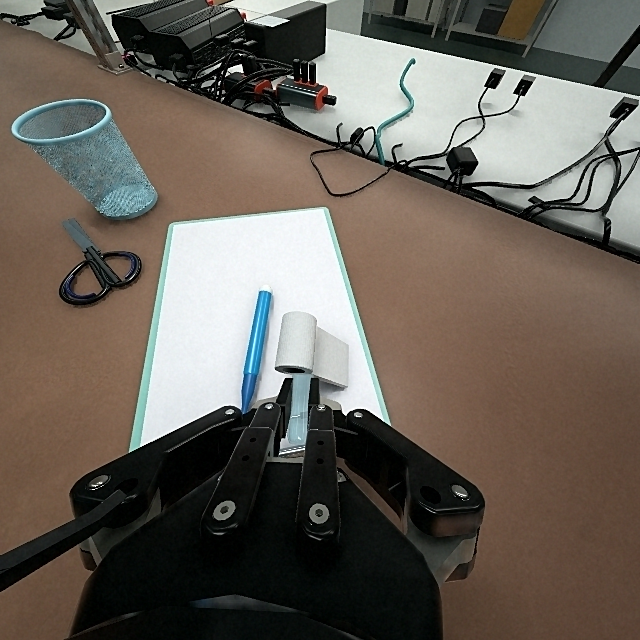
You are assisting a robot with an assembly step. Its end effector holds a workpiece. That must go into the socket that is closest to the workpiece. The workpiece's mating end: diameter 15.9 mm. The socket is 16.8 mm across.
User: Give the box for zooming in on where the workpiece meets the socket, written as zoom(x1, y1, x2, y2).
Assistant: zoom(240, 360, 360, 480)
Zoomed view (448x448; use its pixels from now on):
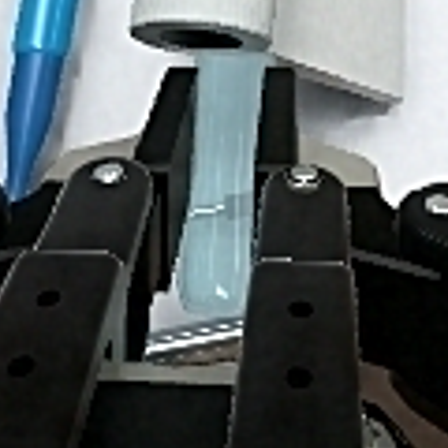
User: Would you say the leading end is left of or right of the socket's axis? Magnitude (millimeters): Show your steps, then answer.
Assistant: Leading end at (236, 53), socket at (200, 40)
Gap along the axis ≈ 2.0 mm
Pushed straight in, it lands at (237, 43)
Its miss has a component of 36.9 px right
Scale that way ≈ 5.06 px/mm
Offset = 36.9 / 5.06 = 7.3 mm
Answer: right, 7.3 mm
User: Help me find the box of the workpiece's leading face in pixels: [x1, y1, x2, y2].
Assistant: [196, 49, 275, 57]
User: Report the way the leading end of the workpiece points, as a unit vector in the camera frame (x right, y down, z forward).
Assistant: [0.05, -0.95, 0.32]
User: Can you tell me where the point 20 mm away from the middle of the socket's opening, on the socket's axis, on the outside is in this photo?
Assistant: (187, 146)
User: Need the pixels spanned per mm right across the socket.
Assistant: 5.1
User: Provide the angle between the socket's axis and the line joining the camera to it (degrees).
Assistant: 77°
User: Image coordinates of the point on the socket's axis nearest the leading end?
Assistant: (199, 50)
